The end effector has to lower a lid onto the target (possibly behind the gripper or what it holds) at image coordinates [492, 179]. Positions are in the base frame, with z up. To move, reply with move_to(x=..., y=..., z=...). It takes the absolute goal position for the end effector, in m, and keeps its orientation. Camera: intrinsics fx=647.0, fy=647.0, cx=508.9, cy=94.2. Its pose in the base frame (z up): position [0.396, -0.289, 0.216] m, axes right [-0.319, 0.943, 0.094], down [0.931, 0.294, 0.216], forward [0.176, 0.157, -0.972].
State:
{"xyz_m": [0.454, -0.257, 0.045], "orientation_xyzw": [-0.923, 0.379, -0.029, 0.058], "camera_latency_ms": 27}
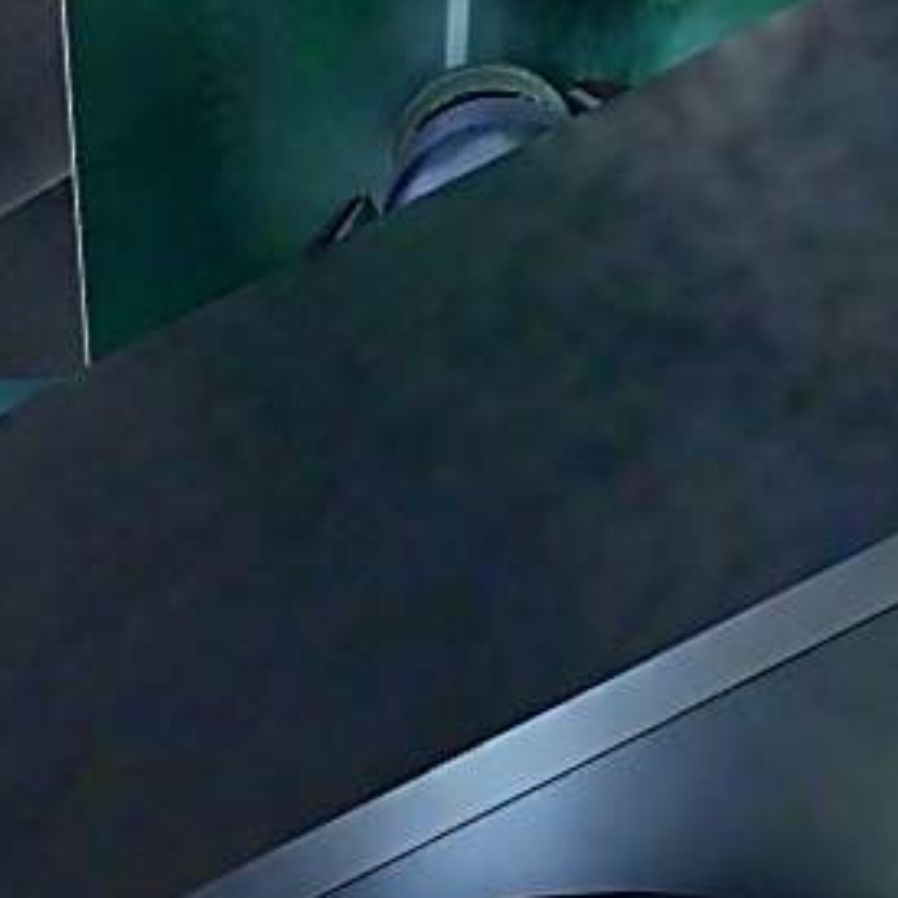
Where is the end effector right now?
[0.454, -0.257, 0.045]
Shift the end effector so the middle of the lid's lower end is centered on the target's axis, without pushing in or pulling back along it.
move_to(x=0.453, y=-0.258, z=0.045)
